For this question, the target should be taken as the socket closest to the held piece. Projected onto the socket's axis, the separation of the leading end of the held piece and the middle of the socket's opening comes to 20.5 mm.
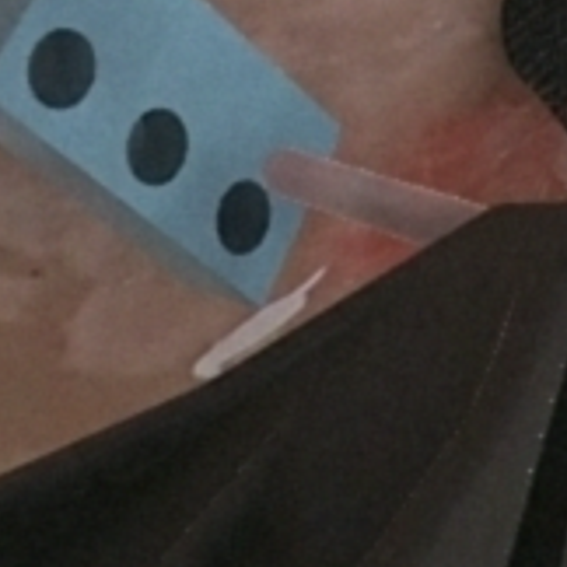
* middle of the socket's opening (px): (157, 146)
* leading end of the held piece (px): (271, 167)
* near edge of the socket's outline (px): (127, 141)
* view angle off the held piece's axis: 39 deg
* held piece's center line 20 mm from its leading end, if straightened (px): (377, 186)
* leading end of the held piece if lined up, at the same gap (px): (248, 163)
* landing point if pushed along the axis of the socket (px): (180, 150)

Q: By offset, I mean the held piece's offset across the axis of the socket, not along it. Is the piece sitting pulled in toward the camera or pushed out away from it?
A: Pushed out away from the camera, 4.4 mm.

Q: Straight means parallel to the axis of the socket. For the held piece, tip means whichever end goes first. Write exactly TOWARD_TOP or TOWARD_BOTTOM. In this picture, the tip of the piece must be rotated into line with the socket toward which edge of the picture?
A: TOWARD_BOTTOM

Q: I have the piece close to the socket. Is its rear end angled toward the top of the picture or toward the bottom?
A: Bottom

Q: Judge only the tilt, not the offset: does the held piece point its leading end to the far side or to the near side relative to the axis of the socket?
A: far side

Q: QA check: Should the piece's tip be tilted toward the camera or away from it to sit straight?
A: The tip should be tilted 4° toward the camera.
